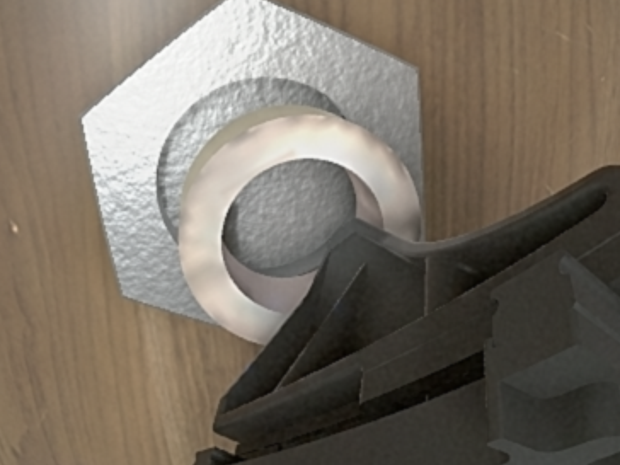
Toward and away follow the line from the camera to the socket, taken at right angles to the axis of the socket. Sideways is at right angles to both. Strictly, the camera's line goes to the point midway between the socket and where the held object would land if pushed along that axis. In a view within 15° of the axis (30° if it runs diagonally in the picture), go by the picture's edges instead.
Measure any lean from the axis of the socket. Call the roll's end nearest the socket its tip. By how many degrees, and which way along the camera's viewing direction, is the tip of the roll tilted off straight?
3° away from the camera
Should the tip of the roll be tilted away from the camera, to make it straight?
No
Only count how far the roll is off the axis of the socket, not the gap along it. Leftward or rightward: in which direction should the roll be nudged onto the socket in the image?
Leftward
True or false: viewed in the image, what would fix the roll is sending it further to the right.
False
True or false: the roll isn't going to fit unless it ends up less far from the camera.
True
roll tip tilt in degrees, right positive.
-2
